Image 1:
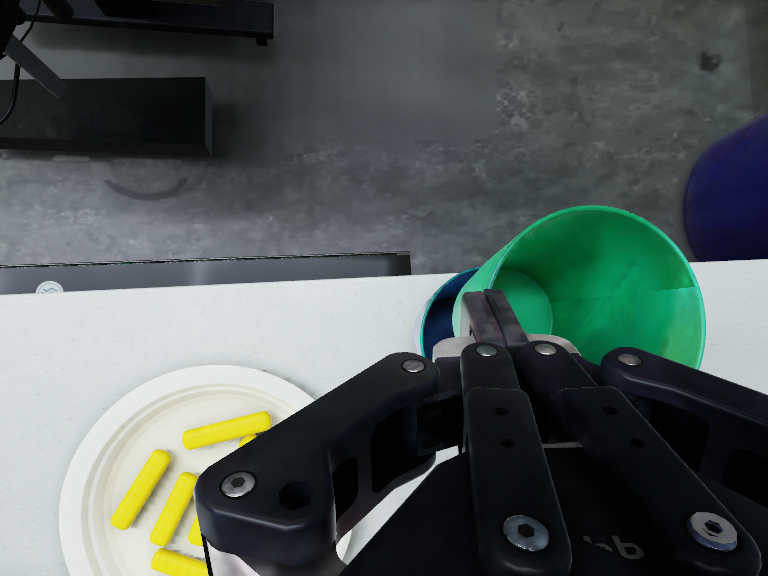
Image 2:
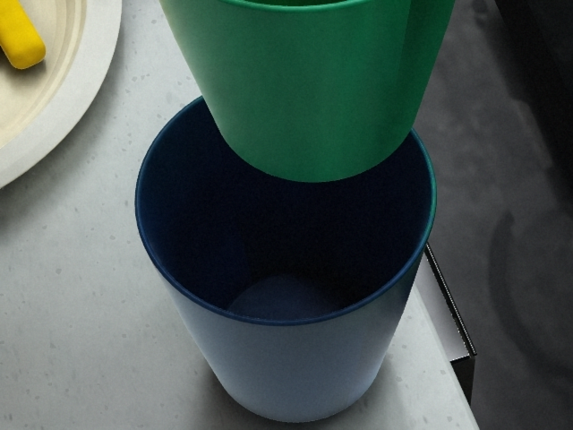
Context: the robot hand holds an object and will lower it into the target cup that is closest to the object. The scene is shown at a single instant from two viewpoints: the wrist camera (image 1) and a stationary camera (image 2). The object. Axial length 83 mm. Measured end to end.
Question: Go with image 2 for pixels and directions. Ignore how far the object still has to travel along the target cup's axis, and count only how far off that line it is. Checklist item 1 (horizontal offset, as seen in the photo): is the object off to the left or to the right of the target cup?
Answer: Right
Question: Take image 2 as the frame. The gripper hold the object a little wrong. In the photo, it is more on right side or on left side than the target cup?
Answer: Right side
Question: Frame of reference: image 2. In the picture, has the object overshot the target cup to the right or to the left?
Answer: It has overshot to the right.
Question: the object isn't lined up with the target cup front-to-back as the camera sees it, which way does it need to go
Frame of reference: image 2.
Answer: forward, toward the camera
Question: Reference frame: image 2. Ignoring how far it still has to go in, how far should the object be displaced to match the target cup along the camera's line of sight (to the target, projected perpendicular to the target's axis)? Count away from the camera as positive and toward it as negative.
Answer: -7 mm
